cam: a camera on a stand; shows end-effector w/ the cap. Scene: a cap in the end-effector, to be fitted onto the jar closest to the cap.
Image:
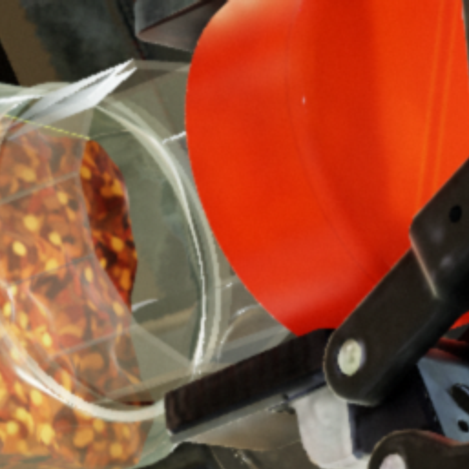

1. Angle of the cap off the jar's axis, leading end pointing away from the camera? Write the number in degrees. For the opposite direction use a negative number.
0.3
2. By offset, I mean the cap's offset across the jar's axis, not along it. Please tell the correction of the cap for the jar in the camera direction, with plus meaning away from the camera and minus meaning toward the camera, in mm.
+3.0 mm
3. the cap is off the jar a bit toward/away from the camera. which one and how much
toward, 3.0 mm
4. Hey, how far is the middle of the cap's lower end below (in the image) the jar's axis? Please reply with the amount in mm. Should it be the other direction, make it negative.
0.2
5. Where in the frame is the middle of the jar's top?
x=193, y=215
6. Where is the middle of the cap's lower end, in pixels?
x=320, y=170
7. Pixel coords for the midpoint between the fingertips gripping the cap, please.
x=183, y=236
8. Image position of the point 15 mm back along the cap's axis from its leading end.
x=396, y=142
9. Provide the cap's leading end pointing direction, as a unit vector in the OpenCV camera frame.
[-0.78, 0.24, 0.58]
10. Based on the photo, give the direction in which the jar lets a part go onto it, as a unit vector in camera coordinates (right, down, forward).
[-0.78, 0.24, 0.58]
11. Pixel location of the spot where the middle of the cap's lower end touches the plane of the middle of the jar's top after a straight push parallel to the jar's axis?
x=181, y=221
